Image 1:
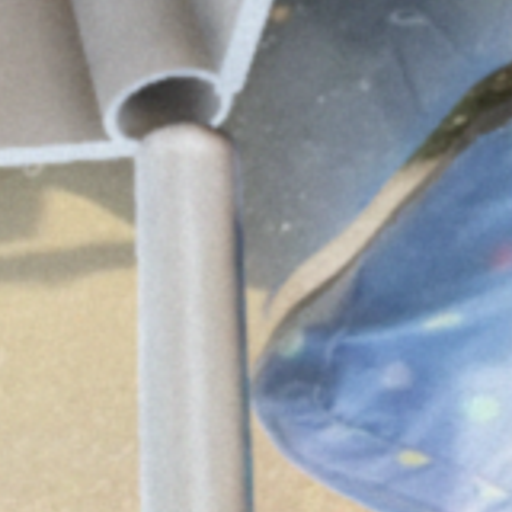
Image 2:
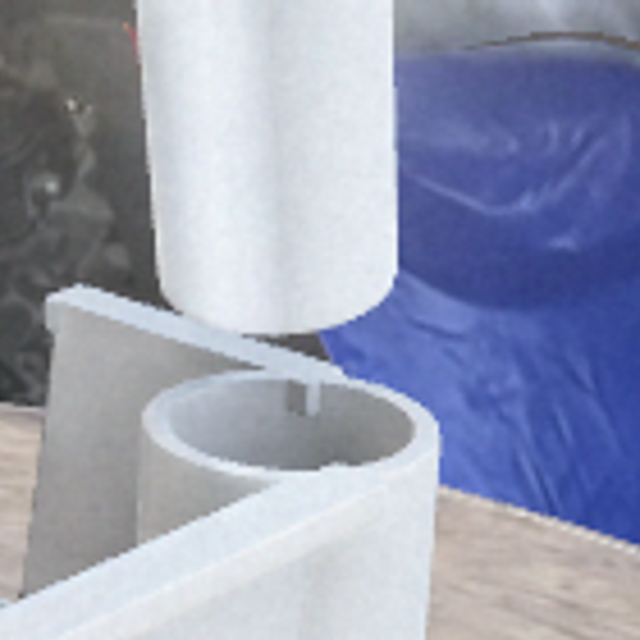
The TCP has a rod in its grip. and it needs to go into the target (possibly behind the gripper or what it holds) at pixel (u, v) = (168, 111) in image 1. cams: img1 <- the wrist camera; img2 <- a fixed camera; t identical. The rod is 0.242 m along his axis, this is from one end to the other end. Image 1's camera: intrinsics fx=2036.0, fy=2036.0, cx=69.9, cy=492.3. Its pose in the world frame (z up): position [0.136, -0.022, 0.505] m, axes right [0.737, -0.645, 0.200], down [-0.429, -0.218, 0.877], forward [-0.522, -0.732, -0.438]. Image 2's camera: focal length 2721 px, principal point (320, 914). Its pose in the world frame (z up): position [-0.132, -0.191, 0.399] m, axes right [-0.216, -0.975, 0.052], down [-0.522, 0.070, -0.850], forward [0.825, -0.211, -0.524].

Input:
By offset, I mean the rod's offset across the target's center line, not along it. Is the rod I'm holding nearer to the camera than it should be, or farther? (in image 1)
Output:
It's nearer than it should be.

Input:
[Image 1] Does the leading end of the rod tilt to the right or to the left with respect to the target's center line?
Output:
right

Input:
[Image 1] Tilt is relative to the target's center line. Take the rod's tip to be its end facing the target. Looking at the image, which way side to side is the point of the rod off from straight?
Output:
Right
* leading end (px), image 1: (187, 152)
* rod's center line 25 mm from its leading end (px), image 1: (192, 310)
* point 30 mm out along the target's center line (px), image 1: (218, 290)
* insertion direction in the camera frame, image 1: [-0.20, -0.88, 0.44]
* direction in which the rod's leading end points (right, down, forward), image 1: [0.00, -0.90, 0.43]
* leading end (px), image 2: (277, 276)
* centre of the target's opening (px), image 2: (291, 421)
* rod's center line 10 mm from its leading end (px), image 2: (269, 120)
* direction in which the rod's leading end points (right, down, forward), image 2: [0.03, 0.74, 0.67]
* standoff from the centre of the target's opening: 9 mm
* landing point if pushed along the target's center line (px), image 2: (271, 412)
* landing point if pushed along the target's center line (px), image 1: (173, 102)

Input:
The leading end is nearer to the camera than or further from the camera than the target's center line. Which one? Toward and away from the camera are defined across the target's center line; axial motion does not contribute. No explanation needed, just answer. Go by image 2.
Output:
further
